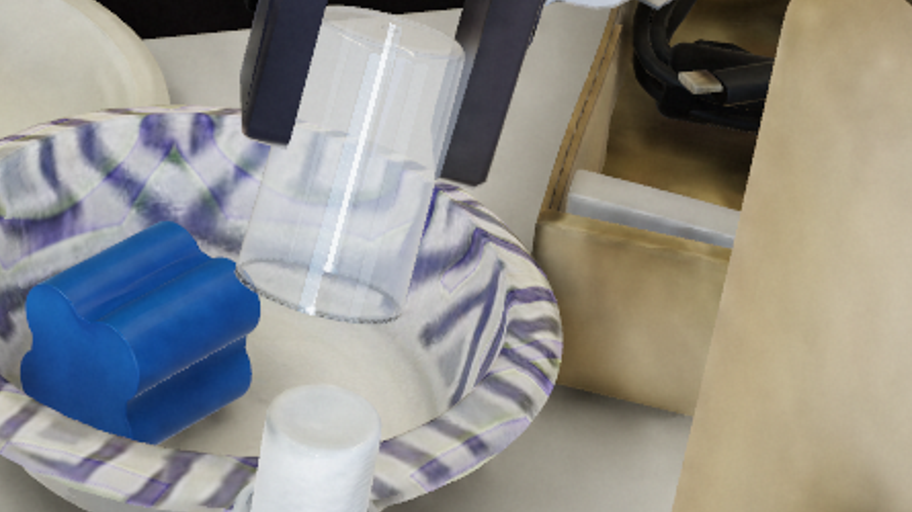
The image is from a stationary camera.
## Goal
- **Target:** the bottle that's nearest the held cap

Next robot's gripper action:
Tilt the held cap's upper end 7° to the left and 19° nearer to the camera, pivoting on its bottom. Move the held cap 3.1 mm to the right and 3.6 mm further from the camera. Then push it straight on.
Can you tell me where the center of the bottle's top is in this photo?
[325, 415]
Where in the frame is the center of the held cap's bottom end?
[318, 291]
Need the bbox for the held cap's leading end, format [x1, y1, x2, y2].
[234, 260, 402, 324]
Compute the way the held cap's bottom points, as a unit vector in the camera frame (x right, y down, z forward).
[-0.25, 0.93, 0.27]
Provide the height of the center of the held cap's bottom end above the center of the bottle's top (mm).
23.3
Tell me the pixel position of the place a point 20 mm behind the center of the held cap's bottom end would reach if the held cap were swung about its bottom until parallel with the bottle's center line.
[335, 167]
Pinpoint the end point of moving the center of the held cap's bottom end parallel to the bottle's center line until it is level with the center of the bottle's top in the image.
[300, 428]
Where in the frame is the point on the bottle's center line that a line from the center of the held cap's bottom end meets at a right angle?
[343, 279]
